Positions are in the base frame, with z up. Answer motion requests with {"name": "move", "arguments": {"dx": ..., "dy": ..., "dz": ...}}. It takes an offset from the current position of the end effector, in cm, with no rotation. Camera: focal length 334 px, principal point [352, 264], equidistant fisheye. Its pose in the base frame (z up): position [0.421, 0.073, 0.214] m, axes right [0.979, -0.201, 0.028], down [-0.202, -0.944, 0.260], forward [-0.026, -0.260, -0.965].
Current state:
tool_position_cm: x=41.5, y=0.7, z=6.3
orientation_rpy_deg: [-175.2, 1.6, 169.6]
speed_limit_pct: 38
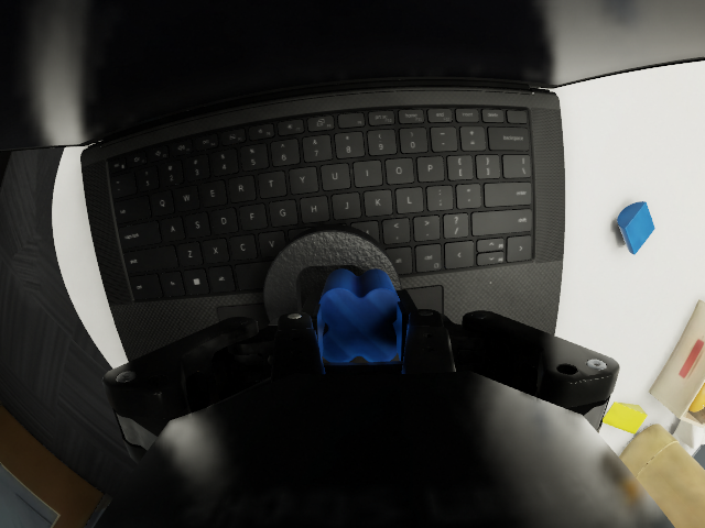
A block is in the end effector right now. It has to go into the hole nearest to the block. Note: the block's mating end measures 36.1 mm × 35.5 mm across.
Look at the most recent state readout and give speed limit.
38%
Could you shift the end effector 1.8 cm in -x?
{"name": "move", "arguments": {"dx": -1.8, "dy": 0.0, "dz": 0.0}}
